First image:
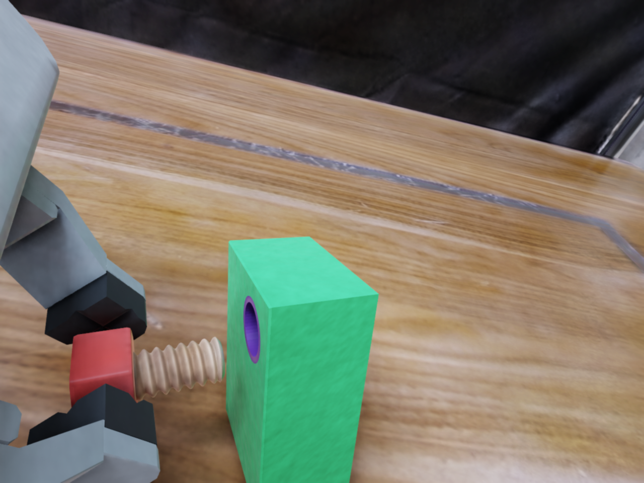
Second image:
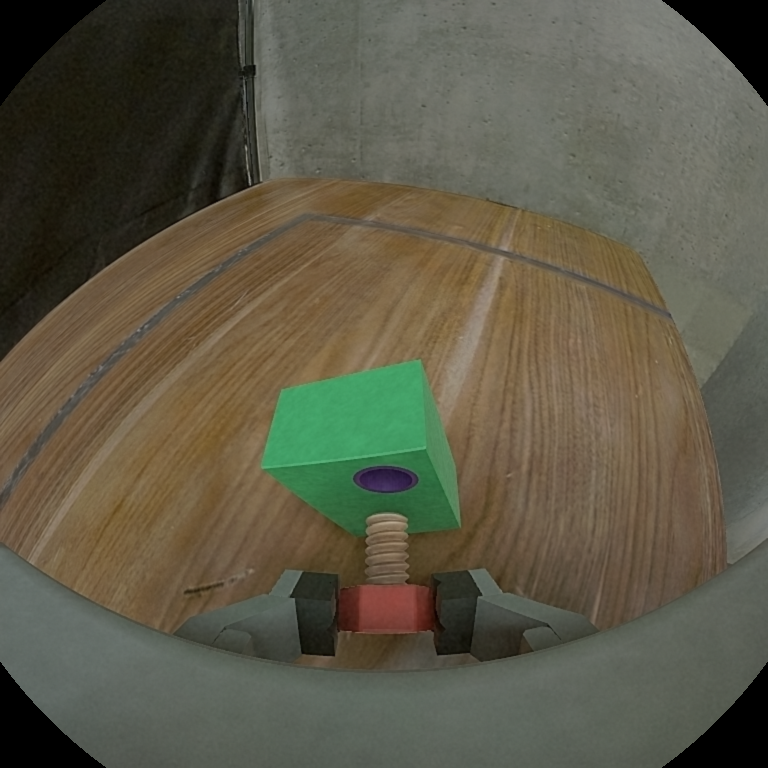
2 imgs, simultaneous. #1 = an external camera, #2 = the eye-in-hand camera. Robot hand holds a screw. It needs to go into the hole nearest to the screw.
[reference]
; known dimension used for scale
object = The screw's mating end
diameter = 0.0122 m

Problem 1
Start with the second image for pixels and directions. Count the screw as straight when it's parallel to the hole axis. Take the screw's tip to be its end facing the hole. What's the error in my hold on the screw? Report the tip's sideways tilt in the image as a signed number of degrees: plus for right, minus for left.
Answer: -2°
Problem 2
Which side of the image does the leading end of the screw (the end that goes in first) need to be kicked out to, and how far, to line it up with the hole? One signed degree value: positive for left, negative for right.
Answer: -2°
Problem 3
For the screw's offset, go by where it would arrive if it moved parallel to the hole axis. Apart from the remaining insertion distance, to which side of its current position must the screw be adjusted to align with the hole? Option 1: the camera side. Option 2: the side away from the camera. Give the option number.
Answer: 1
